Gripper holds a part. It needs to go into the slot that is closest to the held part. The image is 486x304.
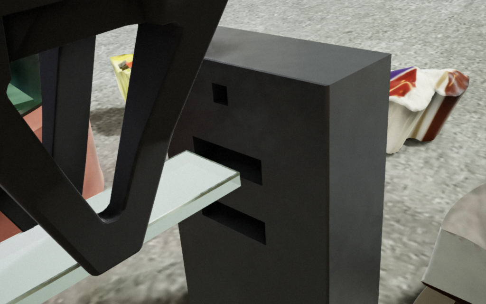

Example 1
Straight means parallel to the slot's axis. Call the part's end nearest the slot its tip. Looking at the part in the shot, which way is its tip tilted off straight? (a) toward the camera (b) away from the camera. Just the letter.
a
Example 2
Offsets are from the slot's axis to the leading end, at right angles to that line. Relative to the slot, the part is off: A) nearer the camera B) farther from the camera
B
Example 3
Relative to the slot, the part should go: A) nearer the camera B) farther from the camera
A
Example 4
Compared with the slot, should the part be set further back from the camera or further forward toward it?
Further forward
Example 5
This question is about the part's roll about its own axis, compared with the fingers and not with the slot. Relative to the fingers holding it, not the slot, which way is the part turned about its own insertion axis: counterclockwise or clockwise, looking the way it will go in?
Counterclockwise
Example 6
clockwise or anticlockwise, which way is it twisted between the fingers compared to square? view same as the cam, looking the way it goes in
anticlockwise
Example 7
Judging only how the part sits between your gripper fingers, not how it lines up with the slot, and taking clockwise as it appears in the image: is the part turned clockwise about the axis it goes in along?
No
